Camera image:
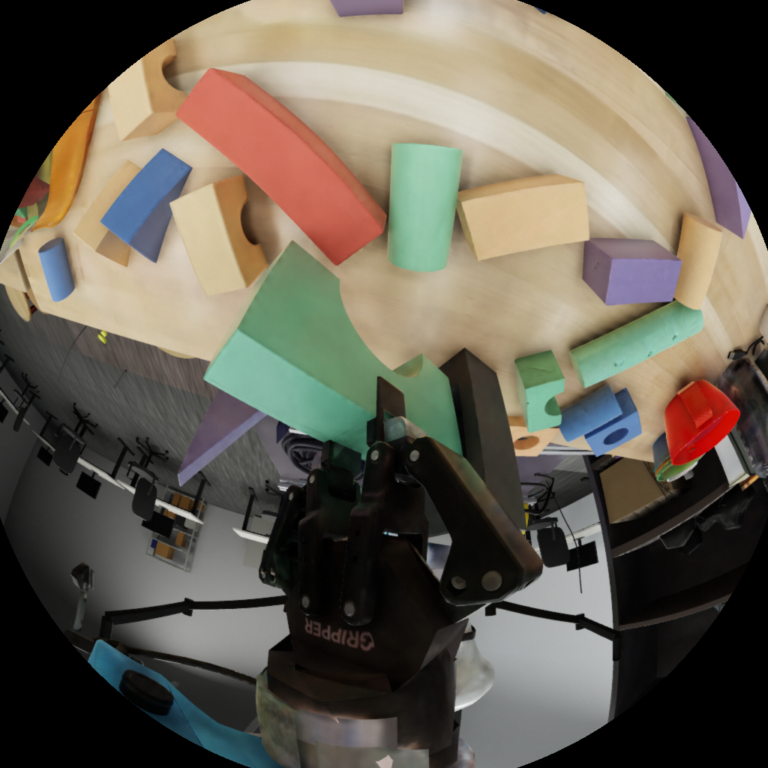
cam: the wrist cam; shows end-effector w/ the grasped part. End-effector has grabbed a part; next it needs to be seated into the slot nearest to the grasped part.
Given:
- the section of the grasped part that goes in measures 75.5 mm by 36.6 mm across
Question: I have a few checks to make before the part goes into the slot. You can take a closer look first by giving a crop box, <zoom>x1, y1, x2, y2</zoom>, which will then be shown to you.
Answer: <zoom>170, 180, 550, 560</zoom>
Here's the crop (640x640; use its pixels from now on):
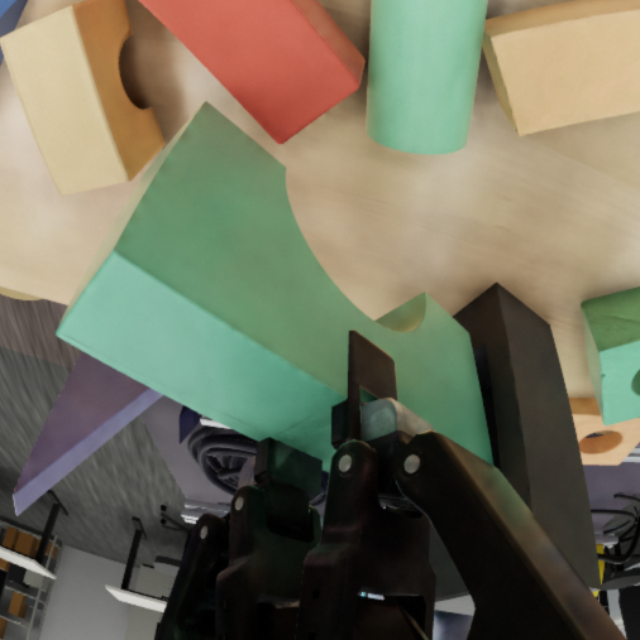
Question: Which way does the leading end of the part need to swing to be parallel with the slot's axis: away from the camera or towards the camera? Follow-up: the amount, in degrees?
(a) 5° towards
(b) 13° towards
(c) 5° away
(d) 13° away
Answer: b
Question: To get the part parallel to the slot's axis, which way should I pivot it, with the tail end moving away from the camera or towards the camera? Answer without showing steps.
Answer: away
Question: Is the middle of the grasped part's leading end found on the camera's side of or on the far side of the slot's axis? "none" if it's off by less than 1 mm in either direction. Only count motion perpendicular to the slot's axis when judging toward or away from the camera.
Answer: none
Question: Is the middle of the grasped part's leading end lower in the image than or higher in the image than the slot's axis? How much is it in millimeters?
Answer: 0 mm
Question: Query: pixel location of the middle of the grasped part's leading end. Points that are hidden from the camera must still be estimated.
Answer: (447, 417)
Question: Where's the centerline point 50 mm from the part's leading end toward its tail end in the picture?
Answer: (374, 367)
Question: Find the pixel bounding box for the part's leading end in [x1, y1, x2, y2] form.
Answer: [407, 333, 497, 509]
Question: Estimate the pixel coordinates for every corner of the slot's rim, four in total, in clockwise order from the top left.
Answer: (432, 379), (486, 342), (502, 488), (434, 516)
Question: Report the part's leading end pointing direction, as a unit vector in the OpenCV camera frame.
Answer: [0.66, 0.47, 0.59]
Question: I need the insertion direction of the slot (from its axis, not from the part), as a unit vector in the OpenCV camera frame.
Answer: [0.80, 0.45, 0.39]
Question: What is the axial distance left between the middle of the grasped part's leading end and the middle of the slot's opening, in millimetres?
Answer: 10 mm
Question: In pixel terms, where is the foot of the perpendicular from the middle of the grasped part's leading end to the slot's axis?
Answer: (447, 417)
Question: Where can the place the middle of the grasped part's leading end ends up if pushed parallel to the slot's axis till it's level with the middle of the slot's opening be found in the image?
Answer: (463, 425)
